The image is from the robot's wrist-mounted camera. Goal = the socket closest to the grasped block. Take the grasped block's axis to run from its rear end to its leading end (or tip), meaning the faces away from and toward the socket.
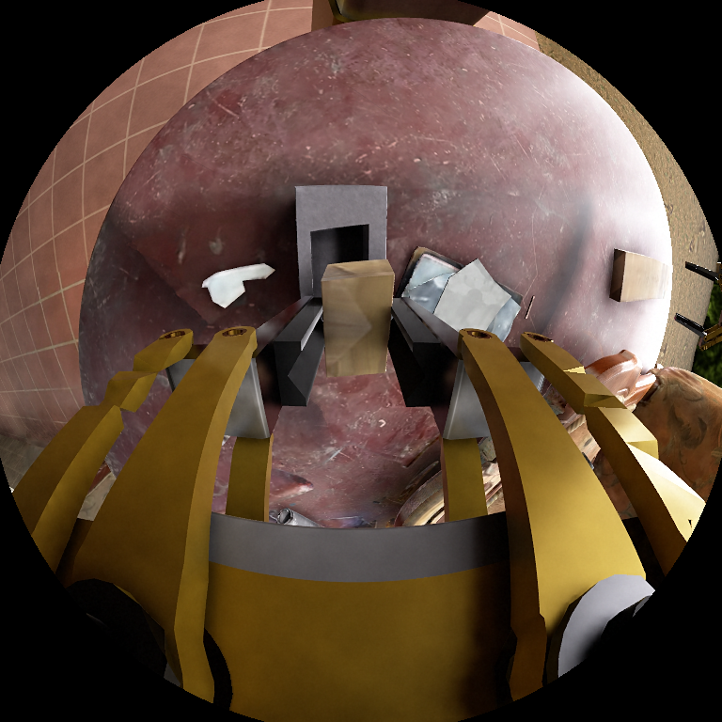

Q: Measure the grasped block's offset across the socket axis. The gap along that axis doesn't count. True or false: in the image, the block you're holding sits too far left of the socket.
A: False

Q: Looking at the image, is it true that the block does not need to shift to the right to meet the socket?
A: Yes

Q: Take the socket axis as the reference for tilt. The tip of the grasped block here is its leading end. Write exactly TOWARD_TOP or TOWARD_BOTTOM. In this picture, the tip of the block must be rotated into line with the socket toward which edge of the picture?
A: TOWARD_BOTTOM

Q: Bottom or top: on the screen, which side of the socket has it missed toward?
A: bottom

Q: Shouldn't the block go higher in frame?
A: Yes

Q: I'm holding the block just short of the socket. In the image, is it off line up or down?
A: down

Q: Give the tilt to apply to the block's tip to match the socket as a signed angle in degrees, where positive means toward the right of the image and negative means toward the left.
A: -9°

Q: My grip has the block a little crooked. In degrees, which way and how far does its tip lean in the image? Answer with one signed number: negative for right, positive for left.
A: -9°

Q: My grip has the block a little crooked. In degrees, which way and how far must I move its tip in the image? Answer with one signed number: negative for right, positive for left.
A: 9°
